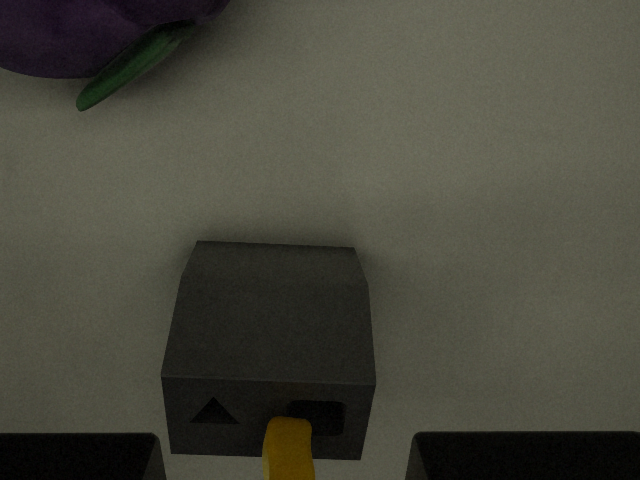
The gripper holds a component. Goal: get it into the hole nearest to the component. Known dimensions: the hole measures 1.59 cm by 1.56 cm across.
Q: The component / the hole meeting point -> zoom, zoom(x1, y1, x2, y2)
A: zoom(170, 280, 370, 480)
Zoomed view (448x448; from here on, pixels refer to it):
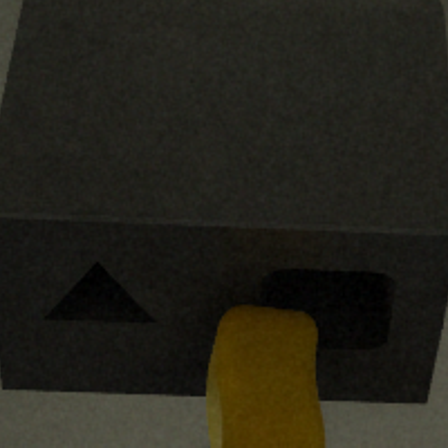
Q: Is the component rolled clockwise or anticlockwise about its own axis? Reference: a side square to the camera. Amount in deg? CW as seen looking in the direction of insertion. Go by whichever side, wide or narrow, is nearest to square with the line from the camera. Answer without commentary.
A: Clockwise, 9 degrees
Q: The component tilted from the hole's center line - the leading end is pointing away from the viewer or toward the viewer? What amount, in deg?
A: Toward, 1 degree
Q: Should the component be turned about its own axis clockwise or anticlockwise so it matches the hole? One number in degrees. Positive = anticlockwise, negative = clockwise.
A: 7
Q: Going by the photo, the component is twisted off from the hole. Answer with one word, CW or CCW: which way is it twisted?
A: CW
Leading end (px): (264, 326)
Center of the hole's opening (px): (326, 310)
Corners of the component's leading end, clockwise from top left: (226, 295), (317, 304), (299, 355), (212, 347)
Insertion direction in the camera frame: [-0.01, -0.66, 0.75]
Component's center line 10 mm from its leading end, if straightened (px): (261, 403)
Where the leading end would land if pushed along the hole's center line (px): (264, 312)
